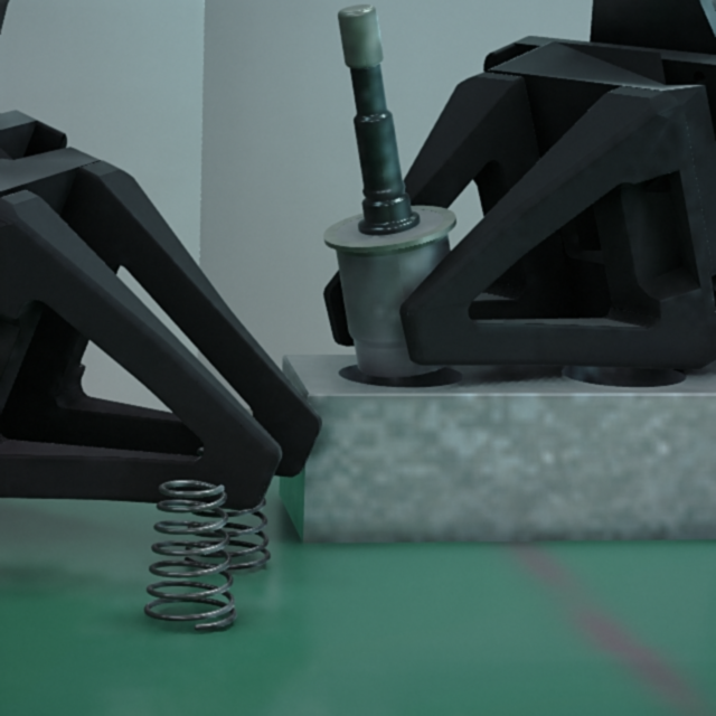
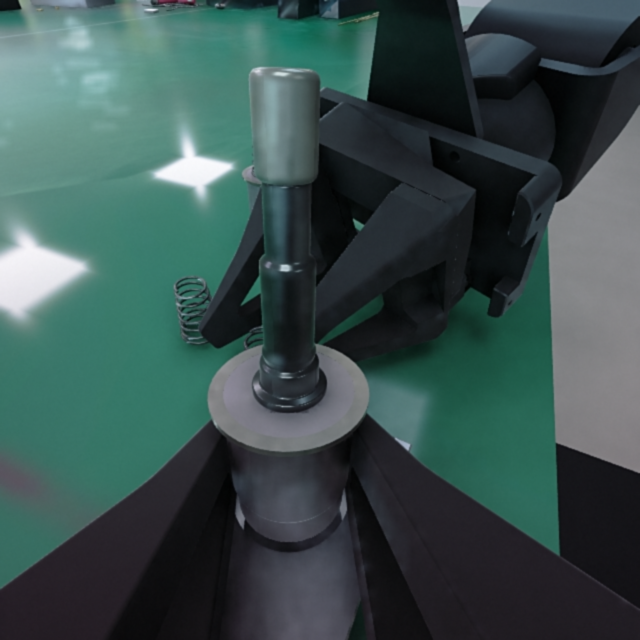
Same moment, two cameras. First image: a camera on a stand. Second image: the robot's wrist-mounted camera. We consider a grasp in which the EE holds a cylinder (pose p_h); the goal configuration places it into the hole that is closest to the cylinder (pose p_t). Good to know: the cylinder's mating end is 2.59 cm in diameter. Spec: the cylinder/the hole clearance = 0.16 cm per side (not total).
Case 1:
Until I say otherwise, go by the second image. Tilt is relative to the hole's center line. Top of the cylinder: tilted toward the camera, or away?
Away
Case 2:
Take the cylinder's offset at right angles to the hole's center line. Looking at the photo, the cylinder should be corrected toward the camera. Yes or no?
No
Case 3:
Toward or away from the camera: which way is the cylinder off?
Toward the camera
